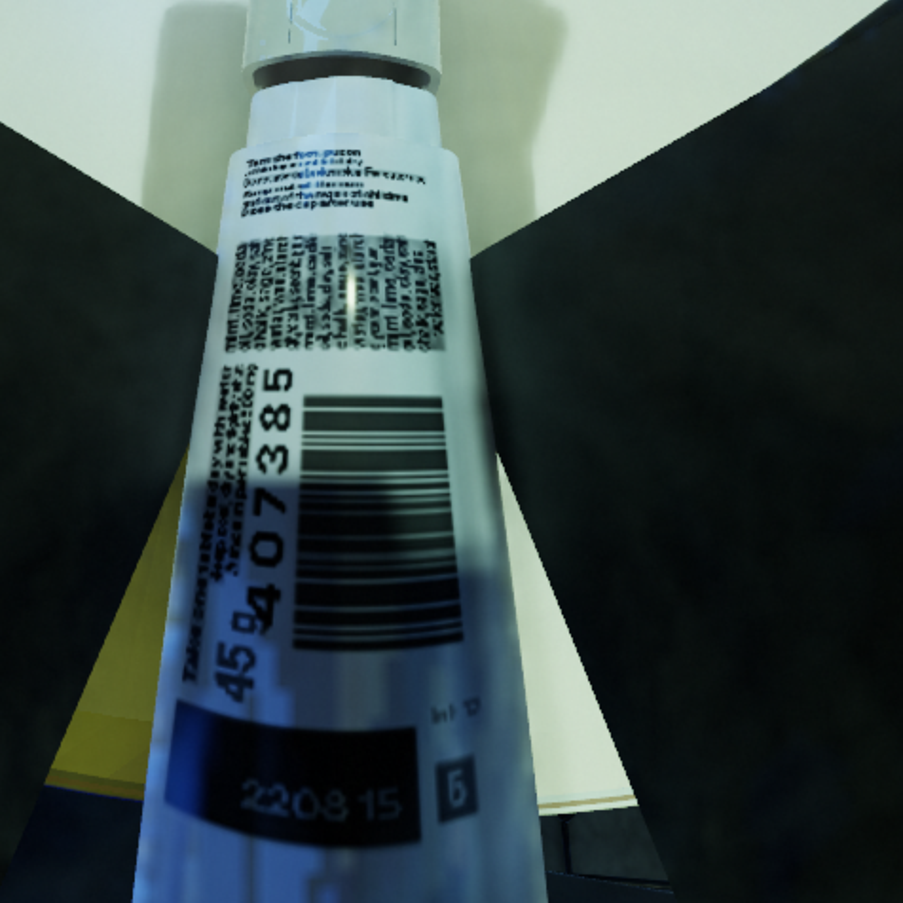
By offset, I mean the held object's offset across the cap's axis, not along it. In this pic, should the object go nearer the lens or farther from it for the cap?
Farther
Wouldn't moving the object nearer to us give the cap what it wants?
No
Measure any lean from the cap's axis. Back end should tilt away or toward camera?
away
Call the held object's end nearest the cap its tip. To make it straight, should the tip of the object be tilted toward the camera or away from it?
The tip should be tilted 11° toward the camera.
